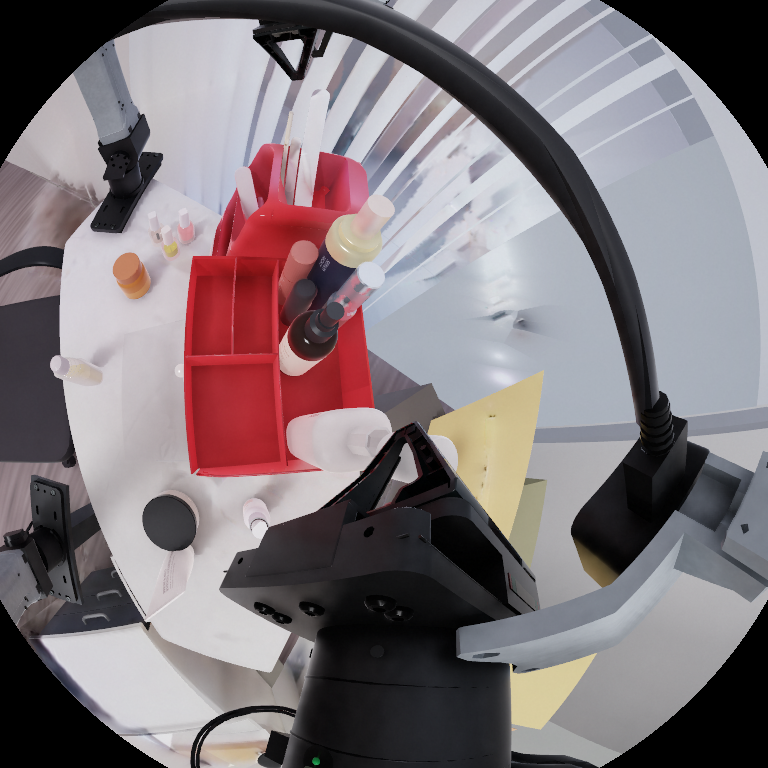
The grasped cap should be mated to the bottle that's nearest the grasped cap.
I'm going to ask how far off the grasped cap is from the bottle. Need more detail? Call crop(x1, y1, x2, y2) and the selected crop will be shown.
crop(350, 400, 450, 500)
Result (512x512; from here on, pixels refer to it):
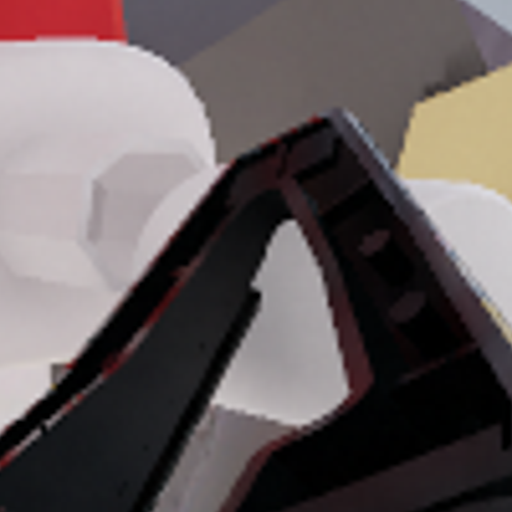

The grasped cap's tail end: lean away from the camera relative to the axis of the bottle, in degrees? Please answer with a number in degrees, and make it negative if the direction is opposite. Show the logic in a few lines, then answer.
If it were straight, the grasped cap would be seen about 30° from end-on
It's seen about 36° from end-on
Its tail end leans 36 - 30 = 6° away from the camera, so its leading end points towards the camera
Answer: 6

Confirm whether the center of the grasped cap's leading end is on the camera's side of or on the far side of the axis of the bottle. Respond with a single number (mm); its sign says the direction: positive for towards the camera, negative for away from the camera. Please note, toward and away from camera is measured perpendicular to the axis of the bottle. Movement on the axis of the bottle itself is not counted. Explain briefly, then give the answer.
Leading end at (232, 284), bottle at (153, 215)
Gap along the axis ≈ 21.8 mm
Pushed straight on, it lands at (142, 270)
Its miss has a component of 4.3 px towards the camera
Scale that way ≈ 7.45 px/mm
Offset = 4.3 / 7.45 = 0.6 mm
Answer: 0.6

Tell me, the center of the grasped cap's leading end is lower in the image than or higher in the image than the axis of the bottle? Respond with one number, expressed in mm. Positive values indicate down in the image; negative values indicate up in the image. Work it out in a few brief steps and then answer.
Leading end at (232, 284), bottle at (153, 215)
Gap along the axis ≈ 21.8 mm
Pushed straight on, it lands at (142, 270)
Its miss has a component of 55.9 px down in the image
Scale that way ≈ 8.27 px/mm
Offset = 55.9 / 8.27 = 6.8 mm
Answer: 6.8
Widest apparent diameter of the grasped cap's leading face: 239 px
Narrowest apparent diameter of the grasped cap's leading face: 194 px
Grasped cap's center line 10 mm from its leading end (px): (288, 294)
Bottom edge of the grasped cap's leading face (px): (216, 402)
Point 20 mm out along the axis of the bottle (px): (235, 222)
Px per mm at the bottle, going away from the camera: 7.4
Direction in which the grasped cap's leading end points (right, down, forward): [-0.55, 0.09, 0.83]
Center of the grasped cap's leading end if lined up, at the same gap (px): (243, 222)
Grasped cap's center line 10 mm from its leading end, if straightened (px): (280, 291)
